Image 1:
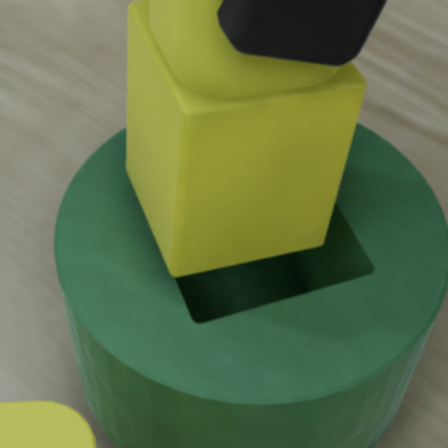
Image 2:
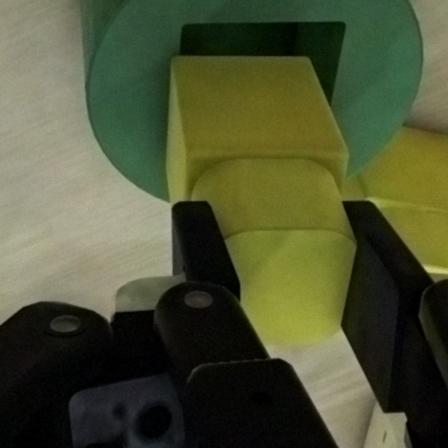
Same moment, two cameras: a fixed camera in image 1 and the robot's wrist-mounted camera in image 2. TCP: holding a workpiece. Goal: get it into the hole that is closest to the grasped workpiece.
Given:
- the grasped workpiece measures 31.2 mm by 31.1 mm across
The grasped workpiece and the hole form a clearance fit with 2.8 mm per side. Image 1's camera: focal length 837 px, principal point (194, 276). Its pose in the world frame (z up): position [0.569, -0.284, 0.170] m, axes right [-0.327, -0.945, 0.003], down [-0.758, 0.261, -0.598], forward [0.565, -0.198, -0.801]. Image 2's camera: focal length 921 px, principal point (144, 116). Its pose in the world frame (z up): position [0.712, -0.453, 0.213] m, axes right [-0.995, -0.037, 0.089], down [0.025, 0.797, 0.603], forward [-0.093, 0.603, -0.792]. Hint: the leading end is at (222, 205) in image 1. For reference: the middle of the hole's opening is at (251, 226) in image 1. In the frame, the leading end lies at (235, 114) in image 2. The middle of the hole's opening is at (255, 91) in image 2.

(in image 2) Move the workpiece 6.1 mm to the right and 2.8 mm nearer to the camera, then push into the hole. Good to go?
Not yet. Tilt the workpiece's rear end 5° further from the camera, pivoting on its leading end. Then make that move, and slide it straight in.
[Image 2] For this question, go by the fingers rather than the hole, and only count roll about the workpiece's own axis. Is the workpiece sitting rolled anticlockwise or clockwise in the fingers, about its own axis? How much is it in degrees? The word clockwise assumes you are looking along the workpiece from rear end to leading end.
0°
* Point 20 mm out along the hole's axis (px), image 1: (258, 154)
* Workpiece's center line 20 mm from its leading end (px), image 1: (232, 126)
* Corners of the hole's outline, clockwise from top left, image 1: (136, 184), (300, 143), (377, 272), (194, 325)
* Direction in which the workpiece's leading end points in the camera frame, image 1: [-0.07, 0.65, 0.76]
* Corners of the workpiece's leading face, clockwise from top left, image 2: (171, 55), (310, 55), (294, 169), (165, 170)
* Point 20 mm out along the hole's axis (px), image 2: (273, 145)
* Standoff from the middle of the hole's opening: 2.8 mm
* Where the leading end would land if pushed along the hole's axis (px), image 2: (233, 107)
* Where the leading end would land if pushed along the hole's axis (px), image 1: (221, 214)
